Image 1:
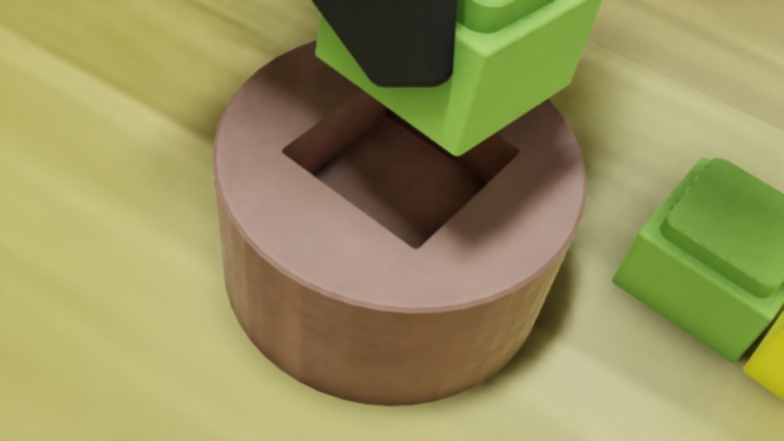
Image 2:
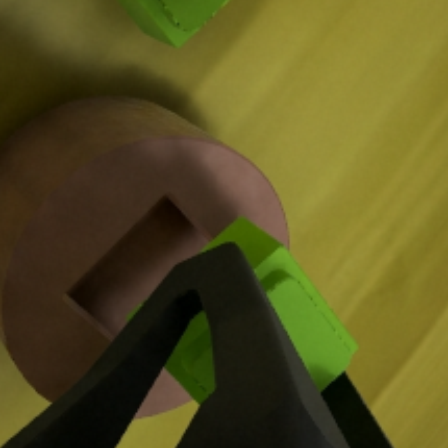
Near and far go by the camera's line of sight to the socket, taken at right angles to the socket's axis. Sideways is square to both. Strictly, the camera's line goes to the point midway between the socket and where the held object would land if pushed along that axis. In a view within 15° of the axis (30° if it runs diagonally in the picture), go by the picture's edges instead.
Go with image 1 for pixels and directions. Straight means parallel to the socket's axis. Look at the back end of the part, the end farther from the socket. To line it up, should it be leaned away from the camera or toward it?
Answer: Toward it
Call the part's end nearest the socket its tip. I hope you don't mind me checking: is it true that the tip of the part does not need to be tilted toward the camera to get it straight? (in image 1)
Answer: Yes
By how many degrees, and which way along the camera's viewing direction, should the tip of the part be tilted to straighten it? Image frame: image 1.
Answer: 6.4° away from the camera
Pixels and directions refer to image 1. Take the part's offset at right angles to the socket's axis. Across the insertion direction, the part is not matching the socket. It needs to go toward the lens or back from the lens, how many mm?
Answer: Back from the lens, 3 mm.
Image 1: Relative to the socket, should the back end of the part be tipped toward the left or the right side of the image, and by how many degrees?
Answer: Toward the left side, 2.6 degrees
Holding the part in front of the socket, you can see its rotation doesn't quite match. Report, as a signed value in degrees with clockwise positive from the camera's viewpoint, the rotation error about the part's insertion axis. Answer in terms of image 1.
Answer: +3.9 degrees
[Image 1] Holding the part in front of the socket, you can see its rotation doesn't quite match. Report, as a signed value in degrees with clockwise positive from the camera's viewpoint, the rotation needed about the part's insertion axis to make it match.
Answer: -3.9 degrees
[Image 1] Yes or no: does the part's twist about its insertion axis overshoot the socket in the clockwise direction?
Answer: Yes
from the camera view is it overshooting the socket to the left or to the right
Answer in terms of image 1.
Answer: to the right
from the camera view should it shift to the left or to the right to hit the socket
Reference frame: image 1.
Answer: to the left
